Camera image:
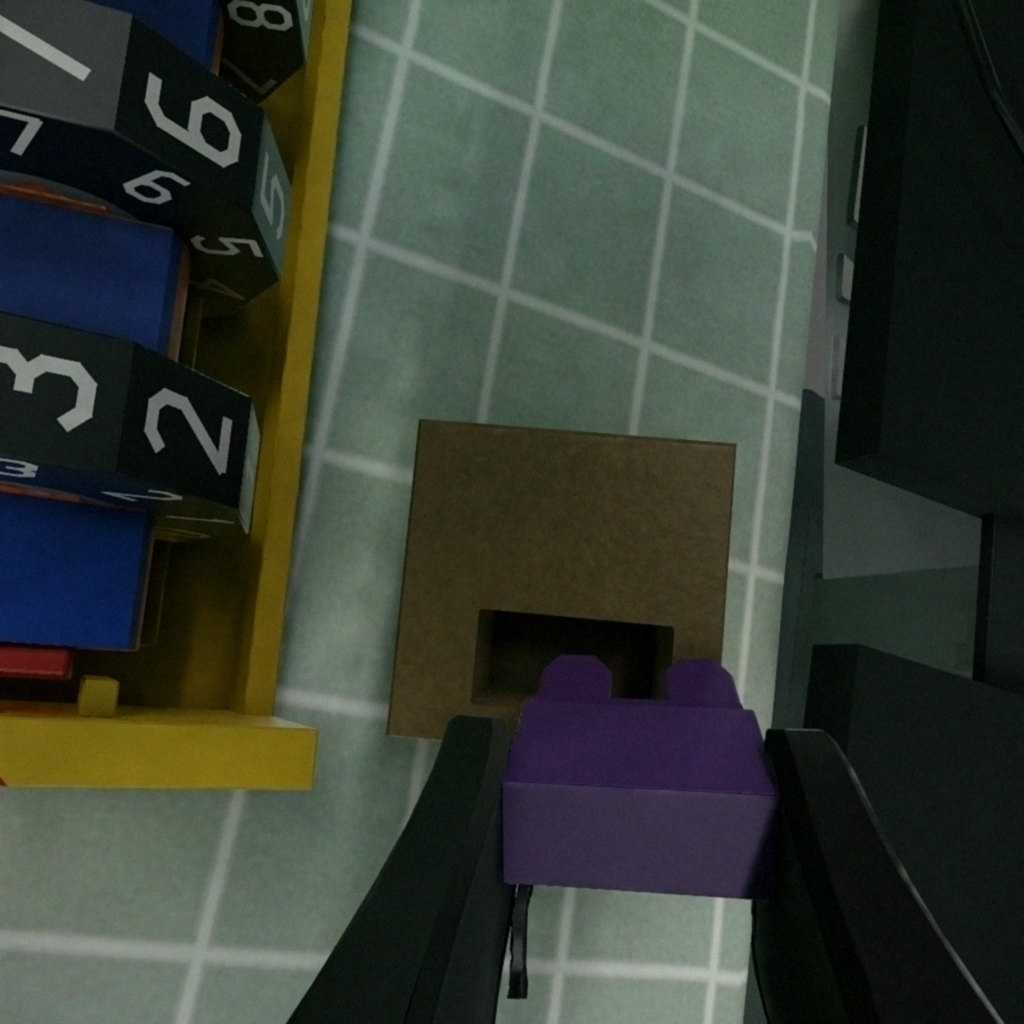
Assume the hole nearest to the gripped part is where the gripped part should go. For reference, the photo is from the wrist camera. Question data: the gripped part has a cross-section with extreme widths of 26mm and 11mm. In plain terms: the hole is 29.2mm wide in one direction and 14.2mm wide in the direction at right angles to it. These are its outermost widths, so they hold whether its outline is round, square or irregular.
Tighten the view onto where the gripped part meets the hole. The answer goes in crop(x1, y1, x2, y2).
crop(350, 410, 900, 960)
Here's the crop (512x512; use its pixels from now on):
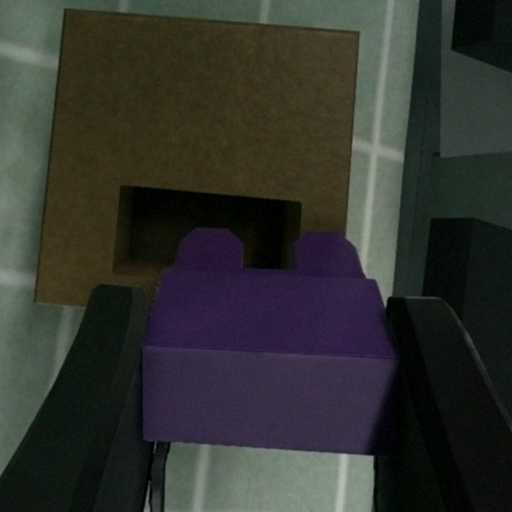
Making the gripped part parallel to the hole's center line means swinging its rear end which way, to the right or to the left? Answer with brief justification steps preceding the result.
Leading end at (266, 240)
30 mm back along its center line: (267, 326)
If it were straight, that would be at (284, 256)
The difference has a component of 17.8 px to the left
At about 8.38 px/mm, that's 17.8 / 8.38 = 2.1 mm
Its rear end leans asin(2.1 / 30) = 4° that way, so its leading end points to the right
So: right
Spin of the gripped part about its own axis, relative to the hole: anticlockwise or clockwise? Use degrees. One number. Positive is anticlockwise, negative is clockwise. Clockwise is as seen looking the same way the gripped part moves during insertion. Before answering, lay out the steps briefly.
Across its leading end, its midline runs from (189, 237) to (345, 243)
Matched to the hole, that would run from (190, 232) to (345, 248)
So it's rolled about 4° anticlockwise
So: 4
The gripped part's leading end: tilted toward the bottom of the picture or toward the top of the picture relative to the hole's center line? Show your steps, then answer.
Leading end at (266, 240)
30 mm back along its center line: (267, 326)
If it were straight, that would be at (284, 256)
The difference has a component of 71.1 px toward the bottom of the picture
At about 8.48 px/mm, that's 71.1 / 8.48 = 8.4 mm
Its rear end leans asin(8.4 / 30) = 16° that way, so its leading end points toward the top of the picture
So: up
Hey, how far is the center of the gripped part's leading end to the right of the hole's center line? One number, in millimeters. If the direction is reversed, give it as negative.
9.3
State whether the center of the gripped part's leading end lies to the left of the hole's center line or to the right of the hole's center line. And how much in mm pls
right, 9.3 mm
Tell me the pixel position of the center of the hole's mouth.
(206, 237)
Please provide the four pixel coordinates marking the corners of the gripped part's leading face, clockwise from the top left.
(189, 225), (346, 230), (345, 255), (190, 249)
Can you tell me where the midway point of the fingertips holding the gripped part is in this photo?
(266, 372)
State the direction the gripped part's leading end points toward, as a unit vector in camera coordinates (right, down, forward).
[0.13, -0.18, 0.98]
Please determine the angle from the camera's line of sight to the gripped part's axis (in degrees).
20 deg
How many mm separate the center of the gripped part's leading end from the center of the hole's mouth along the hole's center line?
Hard to tell from nearly end-on: roughly 0 to 9 mm. A look from the side would help.
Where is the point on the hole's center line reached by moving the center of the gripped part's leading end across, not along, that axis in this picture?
(206, 239)
